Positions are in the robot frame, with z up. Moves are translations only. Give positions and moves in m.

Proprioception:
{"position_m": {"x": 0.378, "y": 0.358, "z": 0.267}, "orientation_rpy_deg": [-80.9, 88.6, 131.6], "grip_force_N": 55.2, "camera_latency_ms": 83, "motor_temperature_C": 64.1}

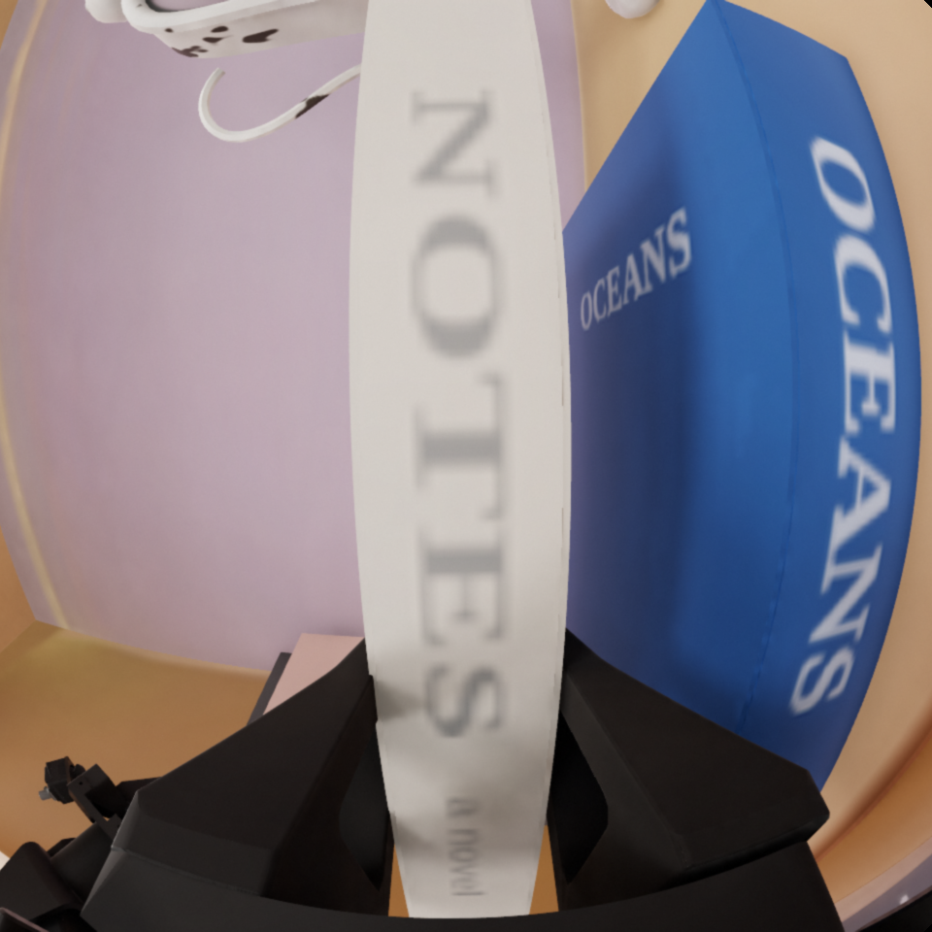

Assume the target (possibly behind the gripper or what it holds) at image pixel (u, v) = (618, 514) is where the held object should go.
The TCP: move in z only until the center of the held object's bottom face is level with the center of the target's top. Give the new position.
{"x": 0.378, "y": 0.358, "z": 0.232}
